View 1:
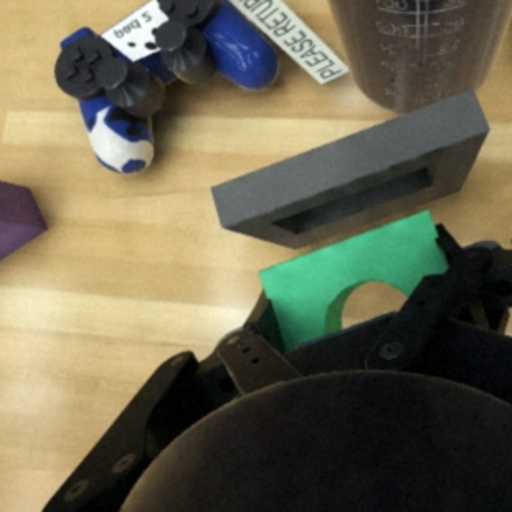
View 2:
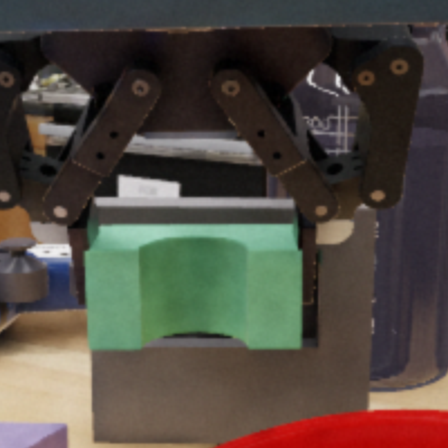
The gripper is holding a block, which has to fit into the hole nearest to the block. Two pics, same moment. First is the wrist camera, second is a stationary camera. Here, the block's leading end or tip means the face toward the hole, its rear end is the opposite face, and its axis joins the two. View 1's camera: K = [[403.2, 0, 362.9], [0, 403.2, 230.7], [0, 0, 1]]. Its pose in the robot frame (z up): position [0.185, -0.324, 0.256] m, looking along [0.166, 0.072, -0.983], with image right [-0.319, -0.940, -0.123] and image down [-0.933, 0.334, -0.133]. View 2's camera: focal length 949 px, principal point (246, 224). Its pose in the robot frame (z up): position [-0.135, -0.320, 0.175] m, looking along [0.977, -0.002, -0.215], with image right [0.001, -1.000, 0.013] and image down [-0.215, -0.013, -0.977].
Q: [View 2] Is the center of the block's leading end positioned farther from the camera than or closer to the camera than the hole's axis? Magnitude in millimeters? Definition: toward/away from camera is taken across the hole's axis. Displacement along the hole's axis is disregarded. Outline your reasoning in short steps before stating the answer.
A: View 2: leading end at (198, 271), hole at (223, 298)
View 1: leading end at (349, 244), hole at (358, 202)
Let g be the gap along the axis, d the offset away from view 2's camera, and s the offset to the right in view 2
s ≈ -10.9 mm
In view 2 it looks -9.5 mm out along the axis: 0.29 g + 0.96 d + 0.05 s = -9.5
In view 1 it looks 15.9 mm out along the axis: 0.97 g + 0.23 d + 0.01 s = 15.9
Solving: g = 20.2 mm, d = -15.4 mm
=> closer, 15.4 mm

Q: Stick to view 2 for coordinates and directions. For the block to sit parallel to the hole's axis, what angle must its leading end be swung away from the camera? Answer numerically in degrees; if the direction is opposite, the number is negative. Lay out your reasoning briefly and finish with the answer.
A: If it were straight, the block would be seen about 16° from end-on
It's seen about 16° from end-on
Its rear end leans 16 - 16 = 0°
=> 0

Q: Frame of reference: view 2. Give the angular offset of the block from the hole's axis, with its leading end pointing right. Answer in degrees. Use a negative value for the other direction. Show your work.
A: Leading end at (198, 271)
30 mm back along its center line: (194, 295)
If it were straight, that would be at (194, 294)
The difference has a component of 0.6 px right
At about 2.89 px/mm, that's 0.6 / 2.89 = 0.2 mm
Its rear end leans asin(0.2 / 30) = 0° that way
=> 0

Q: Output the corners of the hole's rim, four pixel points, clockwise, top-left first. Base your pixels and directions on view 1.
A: (270, 223), (436, 162), (432, 185), (296, 234)

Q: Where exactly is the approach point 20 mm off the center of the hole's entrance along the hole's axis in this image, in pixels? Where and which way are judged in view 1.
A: (371, 241)

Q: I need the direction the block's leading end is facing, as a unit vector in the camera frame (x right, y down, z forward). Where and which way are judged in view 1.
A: [-0.33, -0.93, 0.15]

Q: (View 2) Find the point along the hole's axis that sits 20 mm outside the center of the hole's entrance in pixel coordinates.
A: (222, 313)

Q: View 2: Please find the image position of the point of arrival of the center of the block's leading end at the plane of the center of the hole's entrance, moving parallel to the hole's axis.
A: (201, 257)

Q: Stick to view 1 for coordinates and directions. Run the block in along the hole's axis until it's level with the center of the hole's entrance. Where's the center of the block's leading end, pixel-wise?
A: (335, 202)
